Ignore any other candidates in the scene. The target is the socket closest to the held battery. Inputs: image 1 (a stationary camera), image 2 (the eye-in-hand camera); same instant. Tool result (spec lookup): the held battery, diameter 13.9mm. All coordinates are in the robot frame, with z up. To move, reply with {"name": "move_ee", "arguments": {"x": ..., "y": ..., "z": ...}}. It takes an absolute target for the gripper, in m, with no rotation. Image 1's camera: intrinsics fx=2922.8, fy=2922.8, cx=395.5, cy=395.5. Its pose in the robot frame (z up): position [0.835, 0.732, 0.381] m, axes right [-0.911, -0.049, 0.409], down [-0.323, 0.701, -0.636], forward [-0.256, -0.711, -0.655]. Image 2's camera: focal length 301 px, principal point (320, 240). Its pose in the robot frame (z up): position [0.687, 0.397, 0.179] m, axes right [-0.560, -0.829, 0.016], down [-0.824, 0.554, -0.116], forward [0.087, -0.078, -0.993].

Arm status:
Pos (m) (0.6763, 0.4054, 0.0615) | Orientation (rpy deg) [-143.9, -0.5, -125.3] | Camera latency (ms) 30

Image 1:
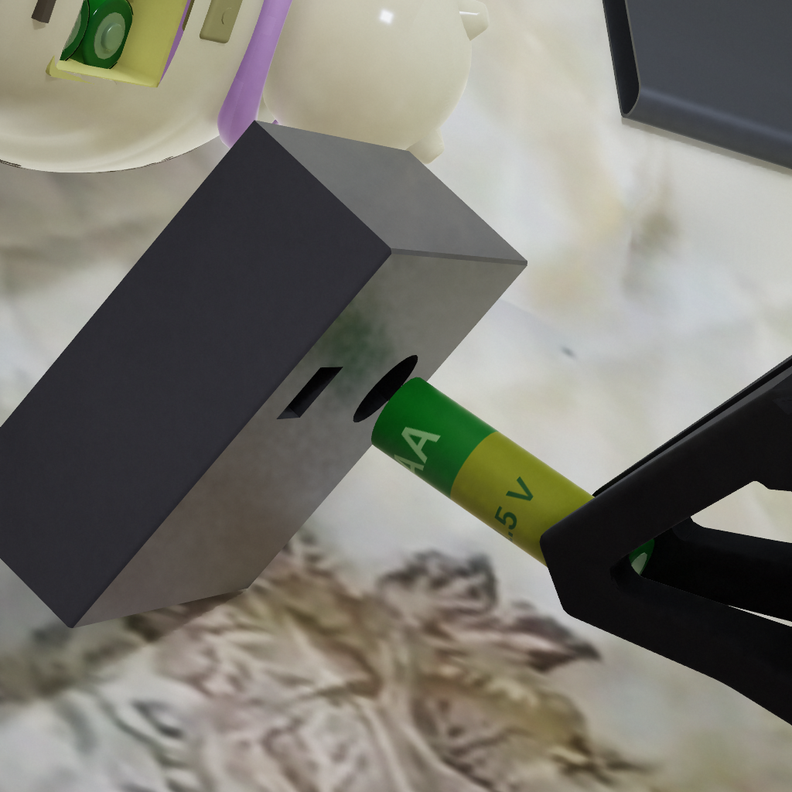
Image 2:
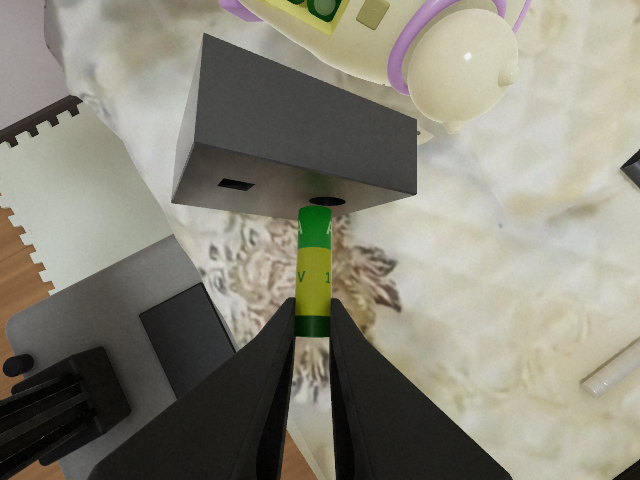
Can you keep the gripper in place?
{"name": "move_ee", "arguments": {"x": 0.6763, "y": 0.4054, "z": 0.0615}}

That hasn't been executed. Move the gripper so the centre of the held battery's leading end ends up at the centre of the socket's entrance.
{"name": "move_ee", "arguments": {"x": 0.6767, "y": 0.3992, "z": 0.0594}}

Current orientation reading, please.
[-143.9, -0.5, -125.3]
